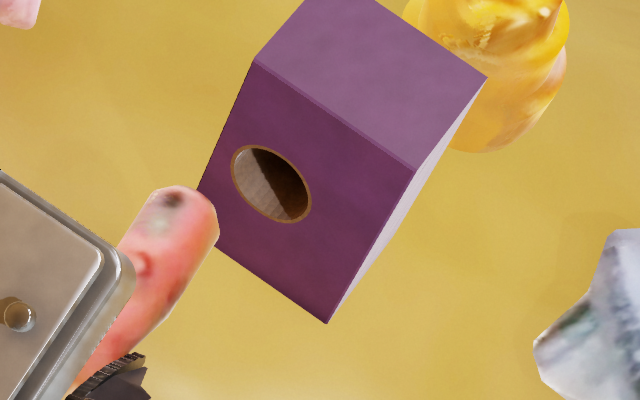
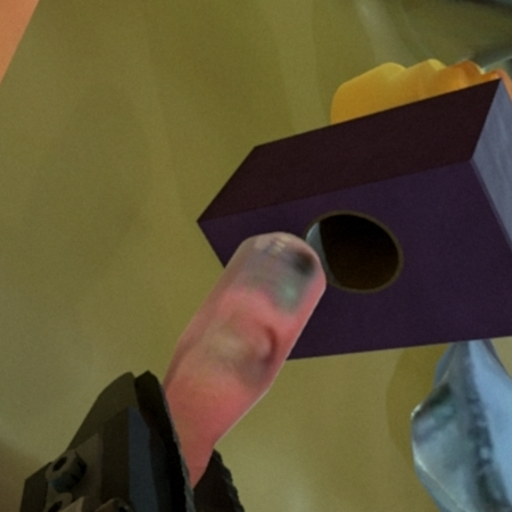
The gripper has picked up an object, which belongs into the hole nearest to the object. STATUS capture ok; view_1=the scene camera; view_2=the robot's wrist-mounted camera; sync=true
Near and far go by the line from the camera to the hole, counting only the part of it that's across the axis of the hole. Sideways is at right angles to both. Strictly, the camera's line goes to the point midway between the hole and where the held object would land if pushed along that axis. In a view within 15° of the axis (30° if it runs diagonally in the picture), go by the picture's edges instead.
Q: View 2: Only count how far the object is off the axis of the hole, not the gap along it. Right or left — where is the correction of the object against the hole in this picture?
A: Right
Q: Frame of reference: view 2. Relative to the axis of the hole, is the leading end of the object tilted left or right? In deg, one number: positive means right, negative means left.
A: +1
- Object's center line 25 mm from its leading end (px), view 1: [147, 273]
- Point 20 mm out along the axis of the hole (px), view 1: [232, 231]
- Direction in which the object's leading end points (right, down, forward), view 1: [0.46, -0.74, 0.49]
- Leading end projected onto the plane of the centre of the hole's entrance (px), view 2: [315, 212]
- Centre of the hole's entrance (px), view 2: [352, 253]
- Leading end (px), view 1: [193, 203]
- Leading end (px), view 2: [290, 254]
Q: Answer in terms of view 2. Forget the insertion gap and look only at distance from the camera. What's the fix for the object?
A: Move it away from the camera.
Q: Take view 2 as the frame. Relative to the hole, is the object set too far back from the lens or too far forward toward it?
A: Too far forward toward the lens, 6 mm.
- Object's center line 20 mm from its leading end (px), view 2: [250, 318]
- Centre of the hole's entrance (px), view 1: [271, 184]
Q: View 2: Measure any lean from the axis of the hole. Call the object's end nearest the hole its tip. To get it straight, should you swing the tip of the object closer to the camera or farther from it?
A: farther
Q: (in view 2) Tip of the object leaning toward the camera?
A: Yes
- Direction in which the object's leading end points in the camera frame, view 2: [0.43, -0.57, 0.70]
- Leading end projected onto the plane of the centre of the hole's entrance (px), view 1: [226, 164]
